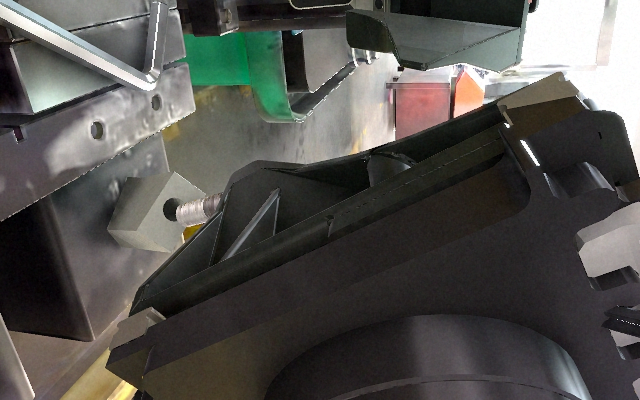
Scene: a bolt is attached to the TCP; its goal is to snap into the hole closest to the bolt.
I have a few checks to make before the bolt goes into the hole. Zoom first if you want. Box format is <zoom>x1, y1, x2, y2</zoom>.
<zoom>110, 150, 240, 280</zoom>
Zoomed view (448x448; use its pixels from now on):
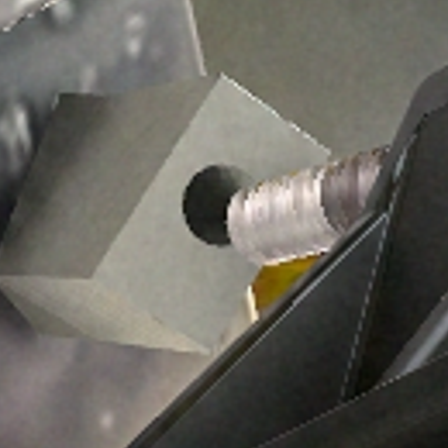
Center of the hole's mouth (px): [222, 205]
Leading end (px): [255, 225]
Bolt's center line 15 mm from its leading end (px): [339, 203]
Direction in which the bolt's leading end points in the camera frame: [-0.79, 0.19, 0.58]
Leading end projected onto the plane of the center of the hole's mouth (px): [188, 227]
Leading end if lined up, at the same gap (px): [292, 201]
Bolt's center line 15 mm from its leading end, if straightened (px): [310, 224]

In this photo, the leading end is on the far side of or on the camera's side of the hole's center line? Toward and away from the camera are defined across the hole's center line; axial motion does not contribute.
Camera's side

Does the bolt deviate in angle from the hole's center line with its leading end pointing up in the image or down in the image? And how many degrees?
Down, 8°

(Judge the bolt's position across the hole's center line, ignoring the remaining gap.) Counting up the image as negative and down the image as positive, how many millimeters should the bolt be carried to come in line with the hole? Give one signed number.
-3 mm

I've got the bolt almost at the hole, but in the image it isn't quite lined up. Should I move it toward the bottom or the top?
top

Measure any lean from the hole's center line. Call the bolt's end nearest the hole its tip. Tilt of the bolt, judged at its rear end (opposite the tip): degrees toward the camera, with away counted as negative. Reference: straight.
-15°
